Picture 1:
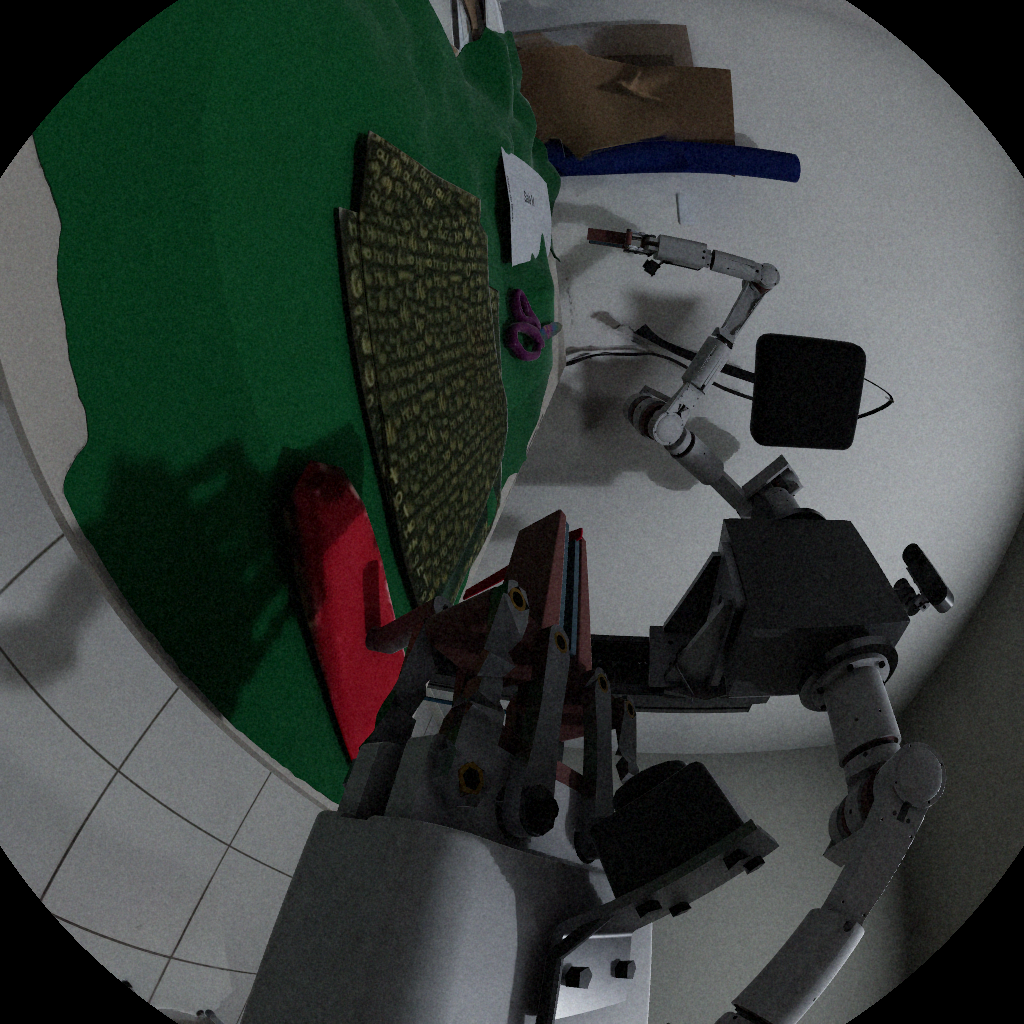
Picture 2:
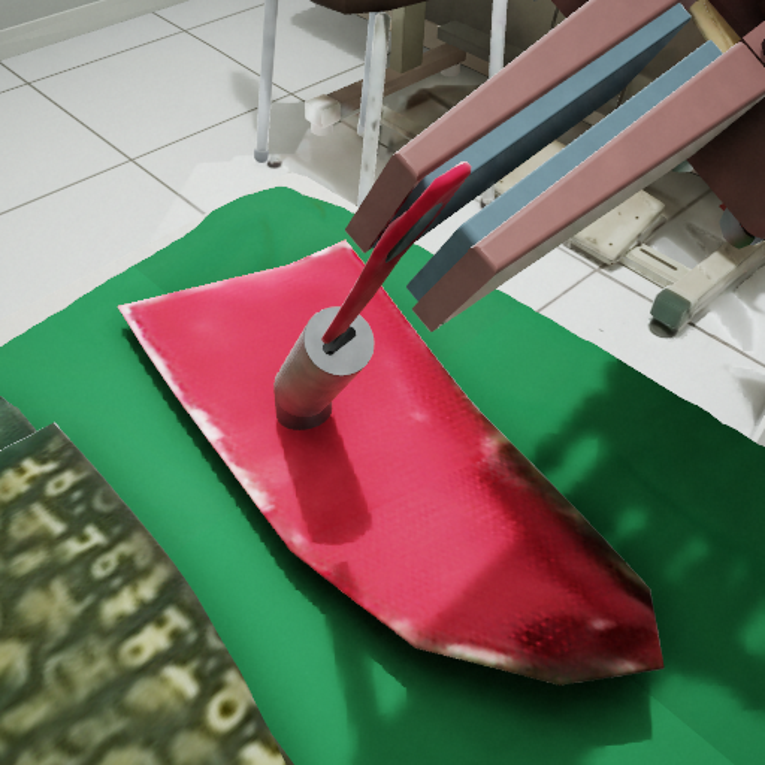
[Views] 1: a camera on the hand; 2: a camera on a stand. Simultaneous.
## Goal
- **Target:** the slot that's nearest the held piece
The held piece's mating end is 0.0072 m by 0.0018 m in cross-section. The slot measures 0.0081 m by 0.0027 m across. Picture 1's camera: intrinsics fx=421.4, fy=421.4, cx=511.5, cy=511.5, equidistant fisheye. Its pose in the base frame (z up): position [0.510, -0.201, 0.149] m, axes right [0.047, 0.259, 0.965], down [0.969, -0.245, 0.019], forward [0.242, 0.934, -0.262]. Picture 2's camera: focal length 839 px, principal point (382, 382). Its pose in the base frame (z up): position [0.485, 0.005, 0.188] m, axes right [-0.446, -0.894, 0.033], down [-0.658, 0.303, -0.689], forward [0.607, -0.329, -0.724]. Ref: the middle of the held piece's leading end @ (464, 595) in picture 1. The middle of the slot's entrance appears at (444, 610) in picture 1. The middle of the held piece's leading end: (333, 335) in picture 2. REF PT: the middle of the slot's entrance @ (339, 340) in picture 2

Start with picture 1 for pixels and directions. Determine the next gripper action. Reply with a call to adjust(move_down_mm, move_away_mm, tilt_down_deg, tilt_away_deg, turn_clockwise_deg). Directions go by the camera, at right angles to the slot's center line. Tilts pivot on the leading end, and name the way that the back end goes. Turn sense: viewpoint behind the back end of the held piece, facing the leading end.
adjust(1.7, -3.9, 0, 0, 0)
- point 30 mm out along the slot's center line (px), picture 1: (495, 582)
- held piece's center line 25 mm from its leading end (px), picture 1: (507, 571)
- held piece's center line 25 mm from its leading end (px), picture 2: (364, 290)
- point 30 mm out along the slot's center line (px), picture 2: (378, 290)
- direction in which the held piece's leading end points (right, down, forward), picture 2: [-0.26, 0.23, 0.94]
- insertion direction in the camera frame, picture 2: [-0.26, 0.24, 0.94]
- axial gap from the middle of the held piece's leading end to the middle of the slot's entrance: 10.5 mm
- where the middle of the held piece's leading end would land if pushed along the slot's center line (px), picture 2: (322, 350)
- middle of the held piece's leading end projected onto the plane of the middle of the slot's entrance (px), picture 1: (447, 604)
